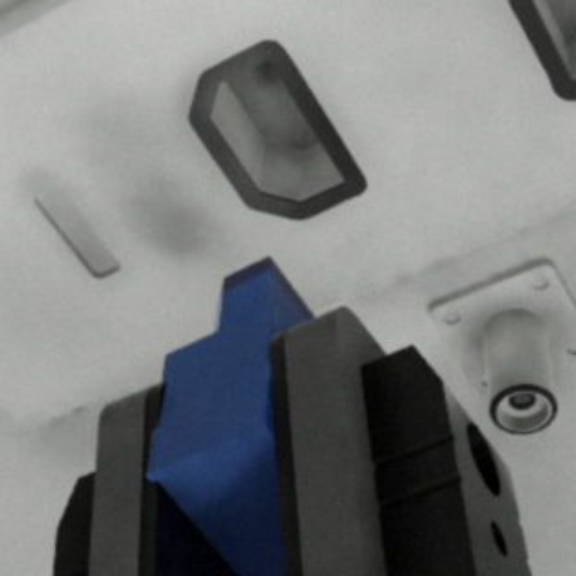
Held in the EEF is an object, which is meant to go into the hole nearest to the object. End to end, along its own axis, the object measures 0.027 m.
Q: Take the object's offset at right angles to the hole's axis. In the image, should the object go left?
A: Yes

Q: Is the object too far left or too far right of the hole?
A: right

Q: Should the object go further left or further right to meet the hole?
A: left

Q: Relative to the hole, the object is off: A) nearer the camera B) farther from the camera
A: B

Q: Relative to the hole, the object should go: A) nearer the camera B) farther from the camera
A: A
